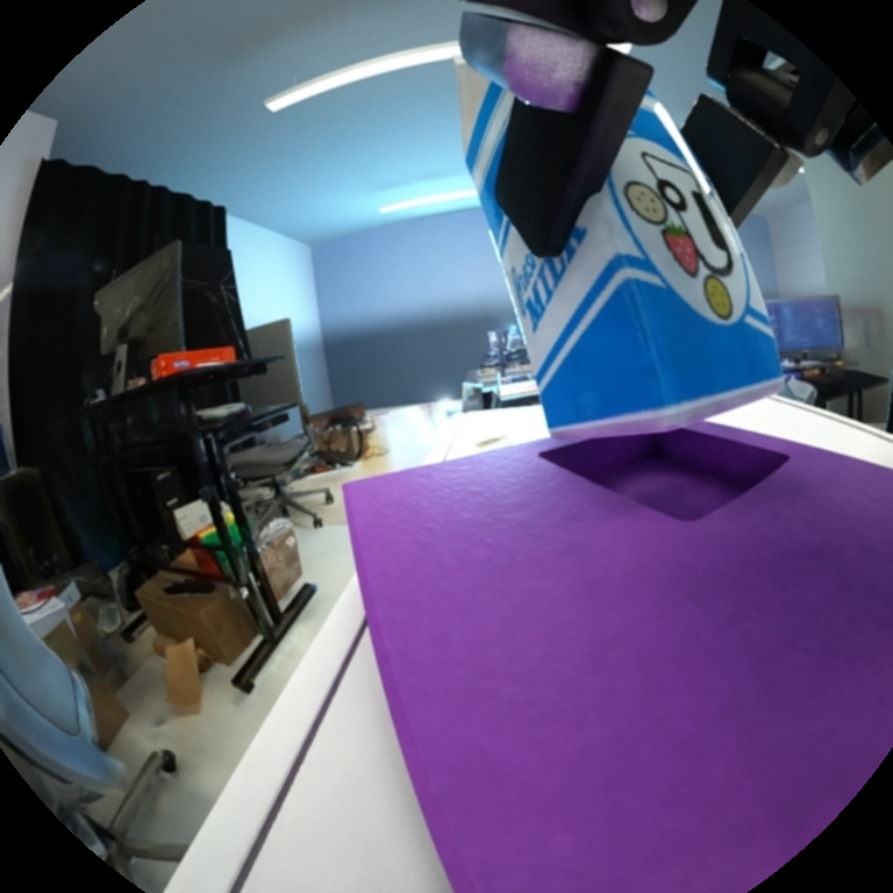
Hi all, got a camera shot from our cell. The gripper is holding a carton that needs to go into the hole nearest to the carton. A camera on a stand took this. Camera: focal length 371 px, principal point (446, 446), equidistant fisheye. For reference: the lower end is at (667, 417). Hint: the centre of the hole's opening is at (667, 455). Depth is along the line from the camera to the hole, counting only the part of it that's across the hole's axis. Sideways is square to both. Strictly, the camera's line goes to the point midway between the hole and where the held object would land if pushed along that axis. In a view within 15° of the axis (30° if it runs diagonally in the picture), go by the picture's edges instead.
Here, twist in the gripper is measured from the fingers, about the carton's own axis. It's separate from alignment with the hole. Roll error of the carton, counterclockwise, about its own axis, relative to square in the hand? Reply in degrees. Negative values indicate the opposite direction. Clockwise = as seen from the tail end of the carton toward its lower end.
-1
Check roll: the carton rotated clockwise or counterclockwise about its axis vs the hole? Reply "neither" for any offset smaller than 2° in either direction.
clockwise
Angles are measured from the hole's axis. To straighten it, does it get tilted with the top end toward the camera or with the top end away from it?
Top toward
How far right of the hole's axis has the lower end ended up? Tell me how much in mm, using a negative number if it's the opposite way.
-0.2
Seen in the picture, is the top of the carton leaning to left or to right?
left
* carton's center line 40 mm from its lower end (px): (611, 234)
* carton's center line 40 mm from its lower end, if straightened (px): (648, 216)
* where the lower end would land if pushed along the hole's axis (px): (666, 455)
